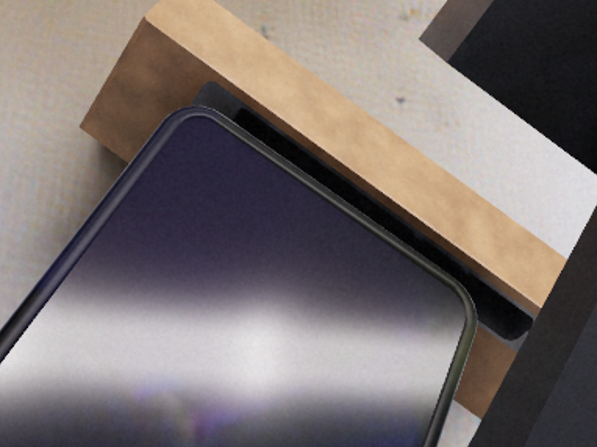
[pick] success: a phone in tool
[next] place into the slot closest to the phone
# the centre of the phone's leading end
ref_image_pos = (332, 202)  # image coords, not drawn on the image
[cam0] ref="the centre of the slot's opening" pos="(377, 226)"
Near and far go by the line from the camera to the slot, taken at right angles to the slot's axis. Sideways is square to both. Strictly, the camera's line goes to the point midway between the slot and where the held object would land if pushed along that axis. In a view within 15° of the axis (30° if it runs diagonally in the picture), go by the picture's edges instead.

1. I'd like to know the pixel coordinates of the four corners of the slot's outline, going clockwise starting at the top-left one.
(240, 105), (537, 321), (511, 344), (221, 132)
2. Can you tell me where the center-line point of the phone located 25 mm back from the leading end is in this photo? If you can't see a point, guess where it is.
(282, 296)
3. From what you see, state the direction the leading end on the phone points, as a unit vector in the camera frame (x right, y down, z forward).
[0.37, -0.58, 0.73]
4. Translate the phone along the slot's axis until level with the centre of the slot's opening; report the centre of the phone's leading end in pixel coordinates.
(336, 194)
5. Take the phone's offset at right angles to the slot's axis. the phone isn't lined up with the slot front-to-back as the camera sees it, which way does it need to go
back, away from the camera
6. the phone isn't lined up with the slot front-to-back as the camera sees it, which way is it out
forward, toward the camera
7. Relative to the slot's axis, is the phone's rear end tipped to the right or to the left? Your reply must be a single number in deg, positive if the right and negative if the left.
-1
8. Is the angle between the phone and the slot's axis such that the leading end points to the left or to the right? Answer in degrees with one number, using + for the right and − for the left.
1
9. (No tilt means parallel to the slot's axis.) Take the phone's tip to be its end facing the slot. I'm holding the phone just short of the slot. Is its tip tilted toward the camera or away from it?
Toward the camera.
